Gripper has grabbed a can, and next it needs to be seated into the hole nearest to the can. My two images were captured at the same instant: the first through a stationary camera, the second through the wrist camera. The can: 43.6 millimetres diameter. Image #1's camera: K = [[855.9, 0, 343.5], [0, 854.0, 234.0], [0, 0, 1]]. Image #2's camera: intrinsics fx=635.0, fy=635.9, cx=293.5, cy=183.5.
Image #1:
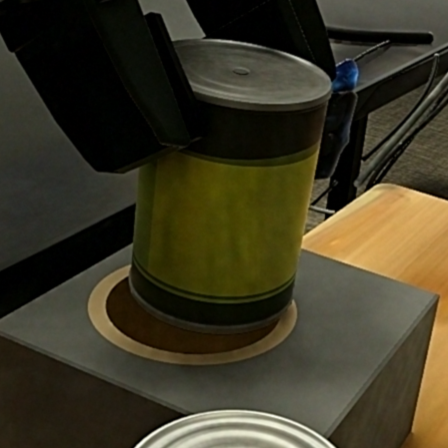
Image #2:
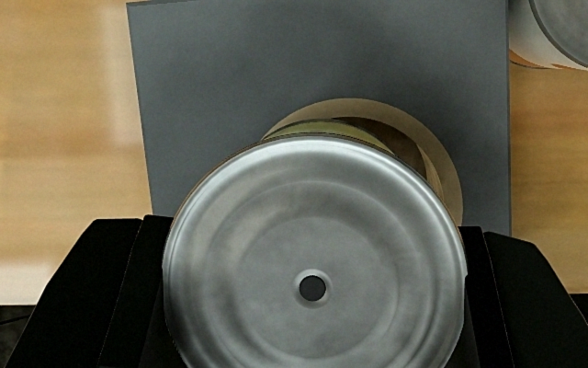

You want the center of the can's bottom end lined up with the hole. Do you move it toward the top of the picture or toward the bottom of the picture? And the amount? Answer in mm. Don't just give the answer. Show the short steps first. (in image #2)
Leading end at (321, 211), hole at (348, 211)
Gap along the axis ≈ 3.0 mm
Pushed straight in, it lands at (321, 208)
Its miss has a component of 2.5 px toward the top of the picture
Scale that way ≈ 4.08 px/mm
Offset = 2.5 / 4.08 = 0.6 mm
So: Down, 0.6 mm
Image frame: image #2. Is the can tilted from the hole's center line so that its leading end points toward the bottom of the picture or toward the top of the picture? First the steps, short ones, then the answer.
Leading end at (321, 211)
50 mm back along its center line: (314, 269)
If it were straight, that would be at (311, 288)
The difference has a component of 19.3 px toward the top of the picture
At about 6.07 px/mm, that's 19.3 / 6.07 = 3.2 mm
Its rear end leans asin(3.2 / 50) = 4° that way, so its leading end points toward the bottom of the picture
So: Down
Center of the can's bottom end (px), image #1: (212, 286)
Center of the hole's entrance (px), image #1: (194, 304)
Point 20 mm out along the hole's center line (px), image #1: (199, 236)
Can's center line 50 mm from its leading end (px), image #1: (235, 111)
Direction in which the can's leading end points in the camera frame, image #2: [0.06, -0.14, 0.99]
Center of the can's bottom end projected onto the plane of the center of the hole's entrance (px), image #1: (211, 296)
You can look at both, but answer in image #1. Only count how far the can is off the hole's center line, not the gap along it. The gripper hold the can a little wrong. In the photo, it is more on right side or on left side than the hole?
Right side
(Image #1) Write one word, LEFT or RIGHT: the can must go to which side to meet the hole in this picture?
LEFT
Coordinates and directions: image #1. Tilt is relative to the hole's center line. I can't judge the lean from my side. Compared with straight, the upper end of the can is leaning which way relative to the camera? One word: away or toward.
toward
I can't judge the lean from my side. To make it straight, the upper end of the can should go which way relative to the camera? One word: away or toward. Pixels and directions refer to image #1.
away
